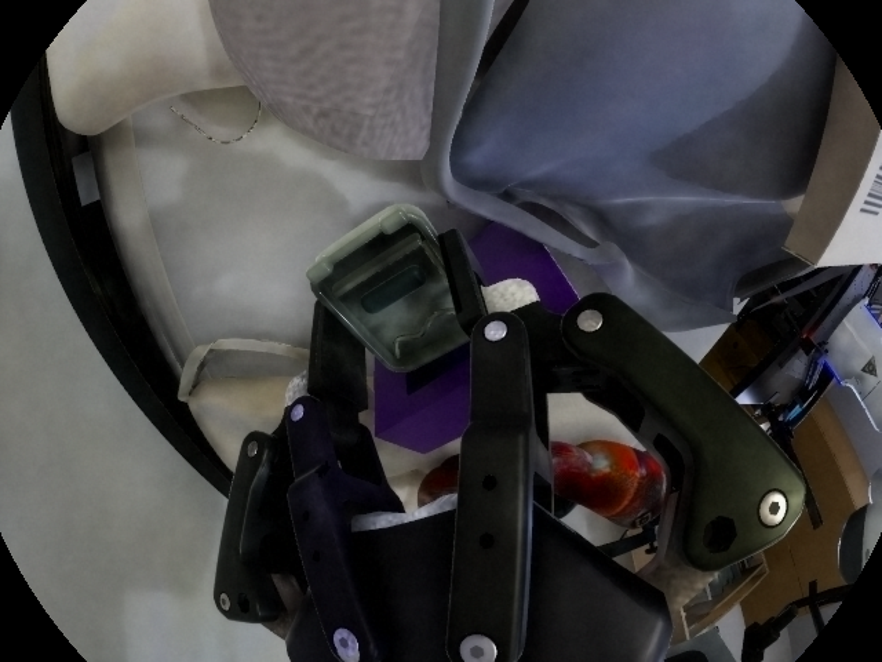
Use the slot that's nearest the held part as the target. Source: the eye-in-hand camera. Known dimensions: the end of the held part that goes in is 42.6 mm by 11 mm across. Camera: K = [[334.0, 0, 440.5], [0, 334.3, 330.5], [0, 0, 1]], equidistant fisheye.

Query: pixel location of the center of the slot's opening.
[445, 358]

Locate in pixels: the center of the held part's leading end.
[442, 346]

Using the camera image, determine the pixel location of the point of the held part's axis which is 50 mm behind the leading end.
[366, 247]

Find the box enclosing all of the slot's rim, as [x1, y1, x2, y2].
[405, 317, 494, 396]

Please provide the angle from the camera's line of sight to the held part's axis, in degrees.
50 degrees

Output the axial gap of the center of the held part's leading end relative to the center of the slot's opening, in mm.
3.2 mm

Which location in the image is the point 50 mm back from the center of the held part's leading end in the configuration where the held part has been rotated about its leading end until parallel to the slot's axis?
[339, 274]

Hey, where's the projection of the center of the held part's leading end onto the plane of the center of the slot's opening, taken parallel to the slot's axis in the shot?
[448, 349]

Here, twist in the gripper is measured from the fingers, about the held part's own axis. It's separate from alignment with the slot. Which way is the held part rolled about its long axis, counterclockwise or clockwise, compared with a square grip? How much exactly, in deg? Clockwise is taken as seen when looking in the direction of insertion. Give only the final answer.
counterclockwise, 6 degrees

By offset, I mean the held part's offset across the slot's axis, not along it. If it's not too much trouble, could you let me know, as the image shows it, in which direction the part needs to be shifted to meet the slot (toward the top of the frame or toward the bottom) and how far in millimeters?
Toward the bottom of the frame, 3.5 mm

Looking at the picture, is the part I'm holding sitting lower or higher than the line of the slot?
higher

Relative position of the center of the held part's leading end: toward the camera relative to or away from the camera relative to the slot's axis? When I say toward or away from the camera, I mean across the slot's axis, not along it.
away

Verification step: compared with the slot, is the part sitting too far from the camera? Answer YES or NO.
YES

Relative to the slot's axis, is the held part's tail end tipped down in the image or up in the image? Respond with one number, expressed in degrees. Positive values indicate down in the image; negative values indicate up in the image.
-13

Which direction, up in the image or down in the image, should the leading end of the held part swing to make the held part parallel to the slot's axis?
up

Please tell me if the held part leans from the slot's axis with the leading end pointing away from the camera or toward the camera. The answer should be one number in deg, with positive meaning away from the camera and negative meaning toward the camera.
3

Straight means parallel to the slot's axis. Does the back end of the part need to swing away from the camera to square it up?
Yes

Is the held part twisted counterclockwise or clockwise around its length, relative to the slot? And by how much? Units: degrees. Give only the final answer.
counterclockwise, 6 degrees

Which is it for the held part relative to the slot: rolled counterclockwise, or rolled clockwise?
counterclockwise
